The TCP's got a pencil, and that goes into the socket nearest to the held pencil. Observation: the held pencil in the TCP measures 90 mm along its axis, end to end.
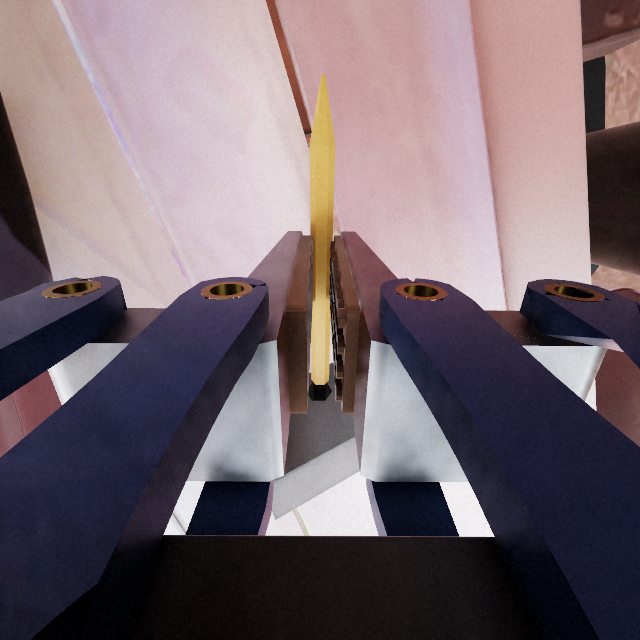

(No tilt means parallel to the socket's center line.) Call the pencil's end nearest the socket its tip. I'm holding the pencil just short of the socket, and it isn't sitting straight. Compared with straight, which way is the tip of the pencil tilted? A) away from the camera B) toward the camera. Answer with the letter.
B
